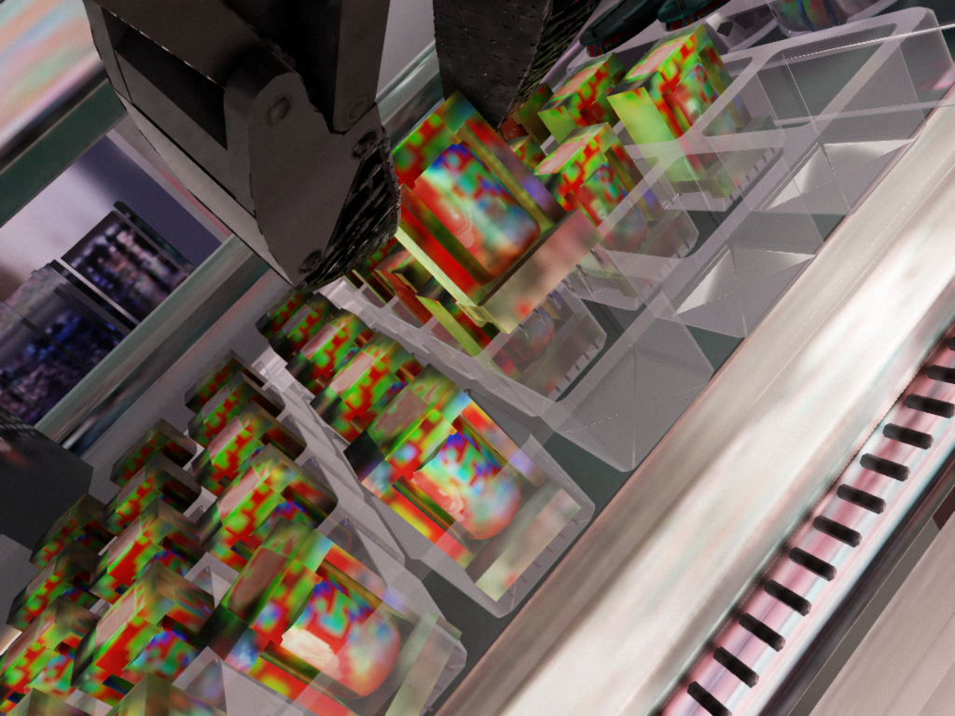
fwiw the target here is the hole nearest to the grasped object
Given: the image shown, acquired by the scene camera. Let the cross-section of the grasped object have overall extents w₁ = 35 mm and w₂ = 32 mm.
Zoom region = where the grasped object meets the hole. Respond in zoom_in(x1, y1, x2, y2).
zoom_in(290, 40, 740, 490)
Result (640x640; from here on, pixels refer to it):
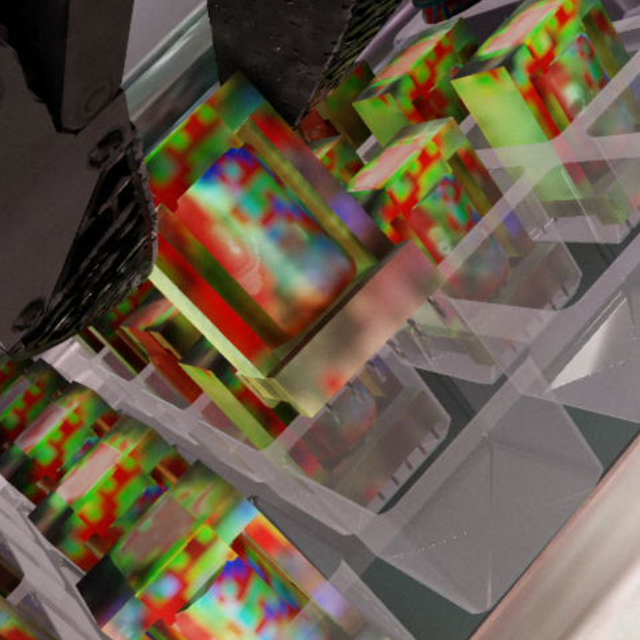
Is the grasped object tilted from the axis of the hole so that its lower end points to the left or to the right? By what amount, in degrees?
4 deg right
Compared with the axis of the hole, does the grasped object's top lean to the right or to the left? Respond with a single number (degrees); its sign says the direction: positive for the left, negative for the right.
4
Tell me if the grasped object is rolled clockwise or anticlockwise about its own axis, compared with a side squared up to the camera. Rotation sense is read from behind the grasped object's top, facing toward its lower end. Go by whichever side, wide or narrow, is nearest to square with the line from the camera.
anticlockwise
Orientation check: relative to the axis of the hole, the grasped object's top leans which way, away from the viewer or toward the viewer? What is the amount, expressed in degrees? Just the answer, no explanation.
14 deg away
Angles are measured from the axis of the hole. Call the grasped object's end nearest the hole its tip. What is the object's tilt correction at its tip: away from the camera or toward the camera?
The tip needs 14° away from the camera.
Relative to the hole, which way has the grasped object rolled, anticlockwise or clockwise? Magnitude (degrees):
4 deg clockwise
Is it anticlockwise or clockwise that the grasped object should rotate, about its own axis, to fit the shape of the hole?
anticlockwise
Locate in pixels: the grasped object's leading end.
(366, 368)
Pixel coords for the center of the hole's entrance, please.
(396, 409)
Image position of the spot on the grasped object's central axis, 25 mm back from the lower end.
(272, 267)
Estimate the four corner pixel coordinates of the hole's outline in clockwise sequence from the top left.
(408, 322), (537, 345), (381, 519), (277, 463)
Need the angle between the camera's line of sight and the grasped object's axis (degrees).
77
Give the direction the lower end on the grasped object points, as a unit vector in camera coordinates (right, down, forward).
[0.69, 0.69, 0.22]
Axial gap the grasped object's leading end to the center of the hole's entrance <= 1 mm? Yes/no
no
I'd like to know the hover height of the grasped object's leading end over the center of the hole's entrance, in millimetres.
10.6
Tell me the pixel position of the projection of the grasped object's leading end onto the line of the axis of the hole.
(364, 370)
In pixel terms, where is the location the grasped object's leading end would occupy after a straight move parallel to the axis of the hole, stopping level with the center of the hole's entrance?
(398, 407)
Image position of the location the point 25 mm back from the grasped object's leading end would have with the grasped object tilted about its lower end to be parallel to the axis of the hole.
(283, 266)
